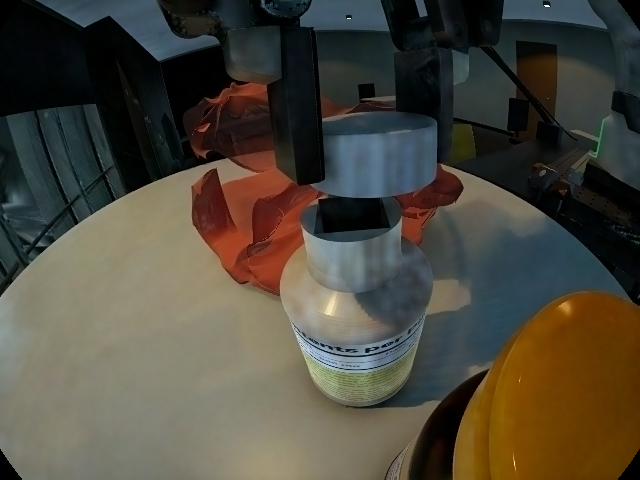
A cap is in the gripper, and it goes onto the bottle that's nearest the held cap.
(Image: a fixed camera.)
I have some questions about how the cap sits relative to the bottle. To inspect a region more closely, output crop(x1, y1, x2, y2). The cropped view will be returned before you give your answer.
crop(250, 90, 470, 310)
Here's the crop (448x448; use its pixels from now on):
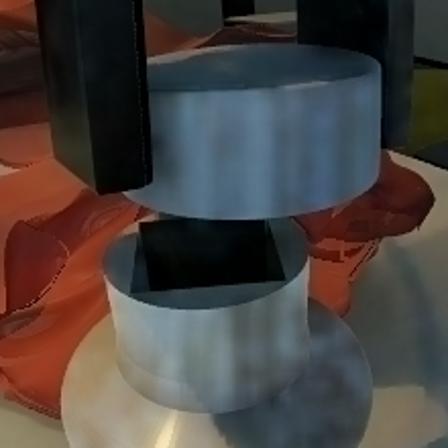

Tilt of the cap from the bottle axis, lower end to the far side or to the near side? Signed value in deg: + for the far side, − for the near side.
-1

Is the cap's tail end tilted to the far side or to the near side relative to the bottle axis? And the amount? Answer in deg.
1 degree to the far side

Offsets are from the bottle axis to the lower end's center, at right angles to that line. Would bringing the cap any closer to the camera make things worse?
No

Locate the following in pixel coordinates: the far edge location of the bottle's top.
[205, 203]

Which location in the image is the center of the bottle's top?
[204, 247]

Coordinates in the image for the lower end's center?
[247, 162]

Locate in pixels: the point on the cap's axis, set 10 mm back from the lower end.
[242, 98]

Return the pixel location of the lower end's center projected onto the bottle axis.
[198, 184]

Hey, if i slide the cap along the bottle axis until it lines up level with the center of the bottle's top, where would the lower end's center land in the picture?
[250, 223]

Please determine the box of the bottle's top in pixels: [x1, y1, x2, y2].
[101, 202, 309, 309]

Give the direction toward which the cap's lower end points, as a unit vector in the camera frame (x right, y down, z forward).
[0.14, 0.82, 0.56]

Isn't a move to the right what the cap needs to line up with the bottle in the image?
No

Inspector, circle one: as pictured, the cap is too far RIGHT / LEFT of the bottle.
Right

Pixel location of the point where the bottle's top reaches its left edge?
[102, 254]

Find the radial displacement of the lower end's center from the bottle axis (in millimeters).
10
